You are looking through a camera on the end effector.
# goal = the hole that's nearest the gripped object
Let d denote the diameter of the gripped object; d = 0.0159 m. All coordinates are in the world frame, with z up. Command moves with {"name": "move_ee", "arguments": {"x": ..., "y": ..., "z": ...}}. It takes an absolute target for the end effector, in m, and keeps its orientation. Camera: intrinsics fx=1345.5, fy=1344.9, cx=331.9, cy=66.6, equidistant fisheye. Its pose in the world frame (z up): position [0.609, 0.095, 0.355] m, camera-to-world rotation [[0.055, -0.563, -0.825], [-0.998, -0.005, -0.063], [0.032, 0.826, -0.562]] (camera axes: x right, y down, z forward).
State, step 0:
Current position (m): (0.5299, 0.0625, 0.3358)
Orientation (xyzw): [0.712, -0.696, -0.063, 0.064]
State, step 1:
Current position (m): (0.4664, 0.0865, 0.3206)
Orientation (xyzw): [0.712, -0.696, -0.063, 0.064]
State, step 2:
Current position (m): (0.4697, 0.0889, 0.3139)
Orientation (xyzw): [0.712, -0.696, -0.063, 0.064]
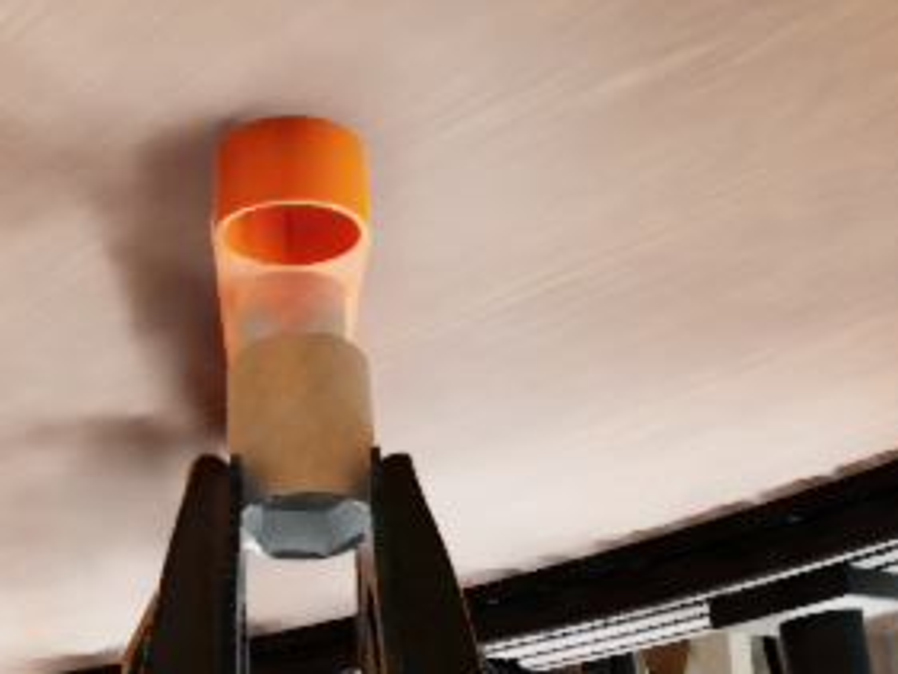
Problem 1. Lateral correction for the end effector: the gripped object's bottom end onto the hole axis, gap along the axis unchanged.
{"name": "move_ee", "arguments": {"x": 0.4700, "y": 0.0894, "z": 0.3139}}
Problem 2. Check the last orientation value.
[0.712, -0.696, -0.063, 0.064]
